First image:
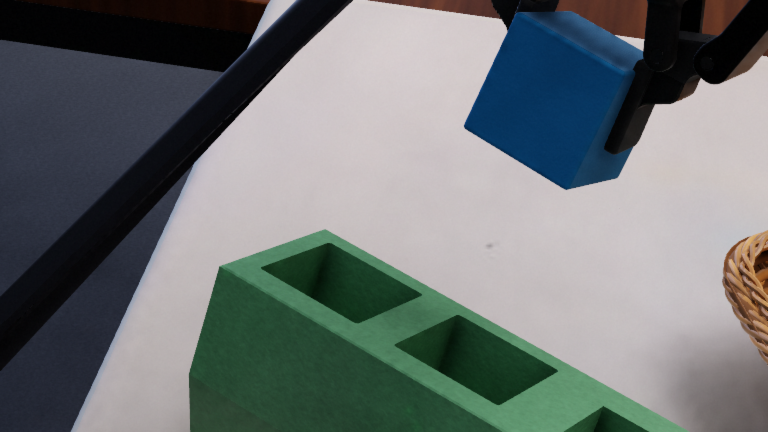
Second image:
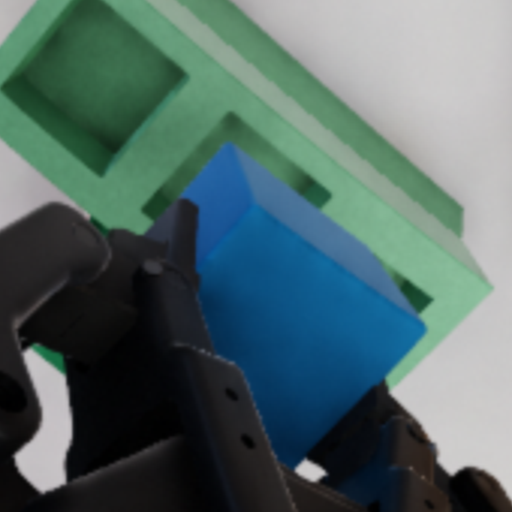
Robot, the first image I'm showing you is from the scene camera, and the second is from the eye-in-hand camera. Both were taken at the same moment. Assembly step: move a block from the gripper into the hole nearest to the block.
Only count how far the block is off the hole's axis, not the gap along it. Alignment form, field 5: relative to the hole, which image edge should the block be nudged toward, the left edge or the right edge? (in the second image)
Left edge
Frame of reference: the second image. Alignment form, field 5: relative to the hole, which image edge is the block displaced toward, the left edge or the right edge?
Right edge
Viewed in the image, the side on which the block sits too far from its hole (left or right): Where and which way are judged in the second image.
Right
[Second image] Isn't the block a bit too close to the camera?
Yes
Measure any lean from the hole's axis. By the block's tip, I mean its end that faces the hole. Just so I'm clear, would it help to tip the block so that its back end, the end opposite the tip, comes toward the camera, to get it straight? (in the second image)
No
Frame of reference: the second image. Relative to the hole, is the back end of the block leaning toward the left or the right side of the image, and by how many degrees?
Toward the right side, 7 degrees
